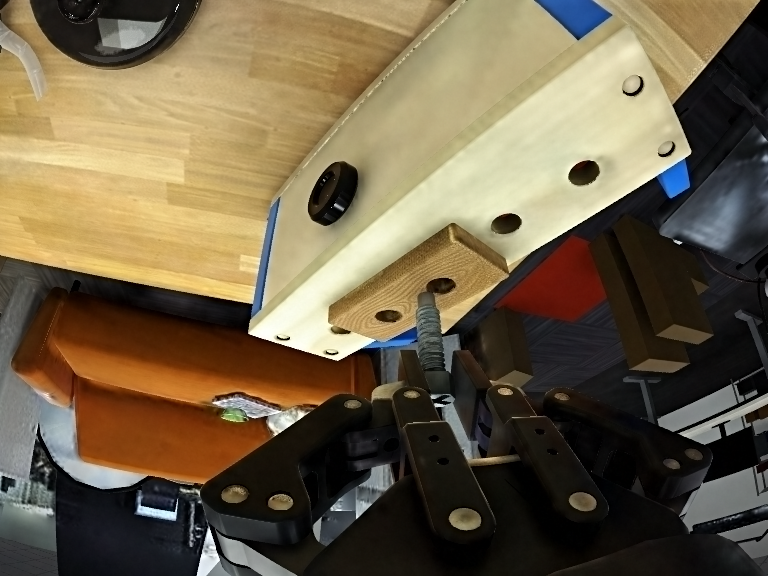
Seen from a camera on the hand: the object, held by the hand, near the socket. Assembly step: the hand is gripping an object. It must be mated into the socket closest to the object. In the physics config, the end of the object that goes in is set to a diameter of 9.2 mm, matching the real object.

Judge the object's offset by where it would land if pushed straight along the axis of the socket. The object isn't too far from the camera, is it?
Yes, it is.
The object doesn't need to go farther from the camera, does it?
No, it doesn't.
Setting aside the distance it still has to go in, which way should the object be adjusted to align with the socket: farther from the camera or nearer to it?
Nearer
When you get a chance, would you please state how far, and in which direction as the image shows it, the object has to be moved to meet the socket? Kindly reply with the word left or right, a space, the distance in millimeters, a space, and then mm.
right 7.4 mm
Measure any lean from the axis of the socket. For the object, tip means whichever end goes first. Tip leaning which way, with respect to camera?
Away from the camera.
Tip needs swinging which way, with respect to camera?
Toward the camera.
